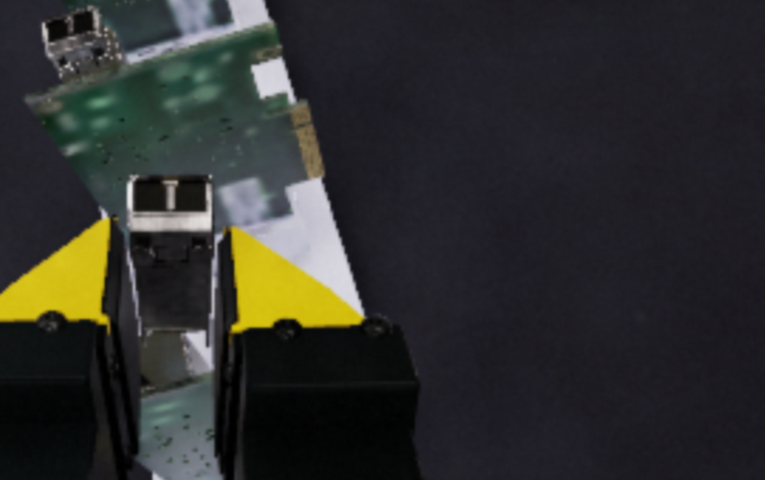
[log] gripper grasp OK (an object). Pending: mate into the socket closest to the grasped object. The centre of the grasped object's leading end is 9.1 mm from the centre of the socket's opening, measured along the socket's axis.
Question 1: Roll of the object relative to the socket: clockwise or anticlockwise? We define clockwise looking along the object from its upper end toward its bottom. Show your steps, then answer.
Across its bottom, its midline runs from [141, 328] to [210, 328]
Matched to the socket, that would run from [142, 335] to [209, 321]
So it's rolled about 12° clockwise
Answer: clockwise
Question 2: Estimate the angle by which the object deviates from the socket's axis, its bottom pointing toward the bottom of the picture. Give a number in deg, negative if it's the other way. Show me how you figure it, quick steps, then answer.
Bottom at [176, 328]
50 mm back along its center line: [171, 217]
If it were straight, that would be at [114, 245]
The difference has a component of 25.7 px toward the top of the picture
At about 5.89 px/mm, that's 25.7 / 5.89 = 4.4 mm
Its upper end leans asin(4.4 / 50) = 5° that way, so its bottom points toward the bottom of the picture
Answer: 5
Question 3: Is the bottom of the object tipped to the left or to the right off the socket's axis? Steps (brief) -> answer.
Bottom at [176, 328]
50 mm back along its center line: [171, 217]
If it were straight, that would be at [114, 245]
The difference has a component of 56.2 px to the right
At about 5.99 px/mm, that's 56.2 / 5.99 = 9.4 mm
Its upper end leans asin(9.4 / 50) = 11° that way, so its bottom points to the left
Answer: left
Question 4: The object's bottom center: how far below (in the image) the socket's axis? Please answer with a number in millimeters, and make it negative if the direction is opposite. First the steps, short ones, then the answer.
Bottom at [176, 328], socket at [150, 358]
Gap along the axis ≈ 9.1 mm
Pushed straight in, it lands at [185, 340]
Its miss has a component of 16.2 px toward the top of the picture
Scale that way ≈ 4.96 px/mm
Offset = 16.2 / 4.96 = 3.3 mm
Answer: -3.3
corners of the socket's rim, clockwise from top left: [113, 344], [178, 326], [189, 373], [123, 391]
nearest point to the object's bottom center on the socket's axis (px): [140, 347]
